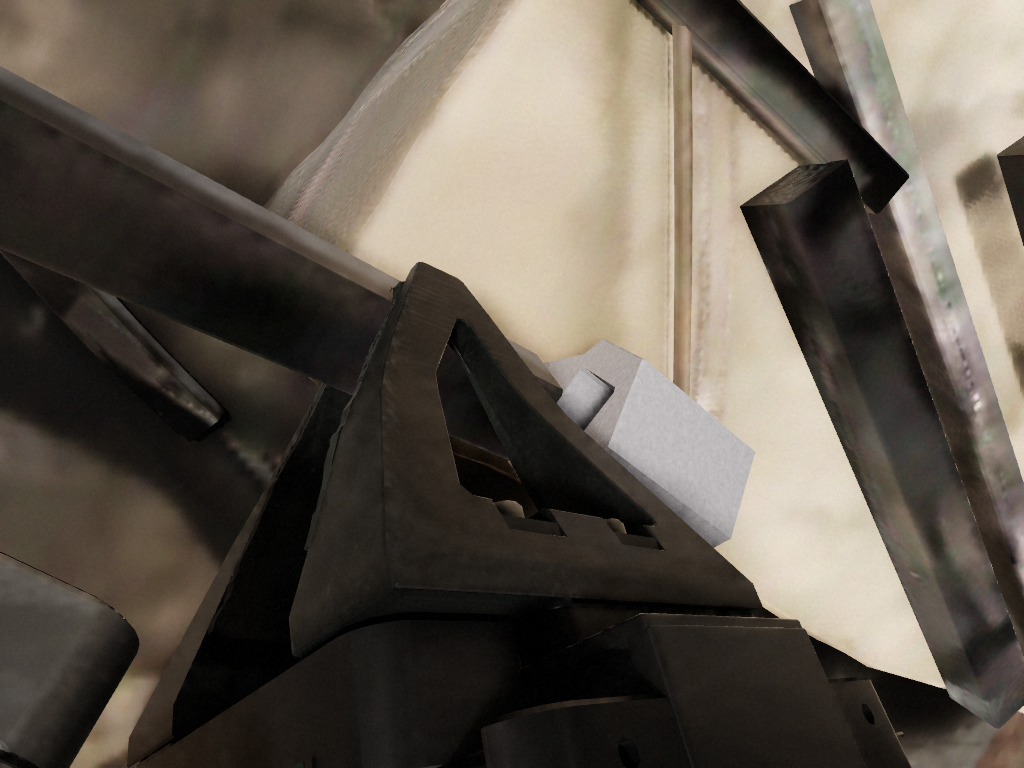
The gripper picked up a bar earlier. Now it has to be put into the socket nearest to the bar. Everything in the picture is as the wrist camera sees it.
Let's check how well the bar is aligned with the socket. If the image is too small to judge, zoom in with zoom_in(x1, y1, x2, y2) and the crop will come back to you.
zoom_in(190, 130, 720, 660)
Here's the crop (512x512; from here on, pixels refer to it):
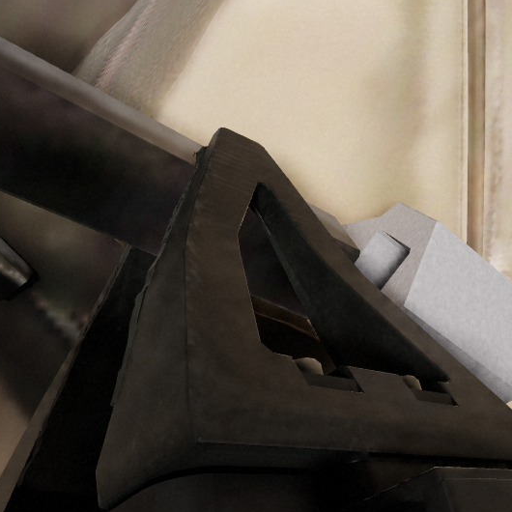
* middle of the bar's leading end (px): (322, 266)
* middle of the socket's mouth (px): (367, 274)
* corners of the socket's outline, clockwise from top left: (379, 228), (412, 249), (353, 325), (327, 296)
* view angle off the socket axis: 63.1 deg
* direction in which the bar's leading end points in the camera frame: [0.77, 0.38, 0.52]
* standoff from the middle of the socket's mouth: 11.5 mm
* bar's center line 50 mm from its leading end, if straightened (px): (153, 143)
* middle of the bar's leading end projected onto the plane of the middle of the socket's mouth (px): (355, 291)

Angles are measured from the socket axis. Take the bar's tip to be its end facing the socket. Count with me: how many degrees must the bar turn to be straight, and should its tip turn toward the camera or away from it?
10.2 degrees, toward the camera.

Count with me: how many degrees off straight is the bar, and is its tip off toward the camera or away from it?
10.2 degrees, away from the camera.

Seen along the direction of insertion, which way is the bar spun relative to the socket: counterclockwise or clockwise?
It's spun clockwise.

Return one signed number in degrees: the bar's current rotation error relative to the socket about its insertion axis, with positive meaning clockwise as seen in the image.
10.3

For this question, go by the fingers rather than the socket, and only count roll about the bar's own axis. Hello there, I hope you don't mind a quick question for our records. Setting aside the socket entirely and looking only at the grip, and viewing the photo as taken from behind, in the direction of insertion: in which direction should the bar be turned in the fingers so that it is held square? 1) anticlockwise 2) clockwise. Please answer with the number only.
2

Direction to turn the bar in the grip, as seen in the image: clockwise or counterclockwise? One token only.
clockwise

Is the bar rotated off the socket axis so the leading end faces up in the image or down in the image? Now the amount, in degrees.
up, 8.8 deg

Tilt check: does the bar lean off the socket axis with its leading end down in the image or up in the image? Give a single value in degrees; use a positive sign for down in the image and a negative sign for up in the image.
-8.8

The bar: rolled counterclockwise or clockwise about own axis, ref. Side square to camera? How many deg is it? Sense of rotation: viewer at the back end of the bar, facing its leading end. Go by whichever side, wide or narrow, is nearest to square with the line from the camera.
clockwise, 19.2 deg
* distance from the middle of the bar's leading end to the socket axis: 5.2 mm
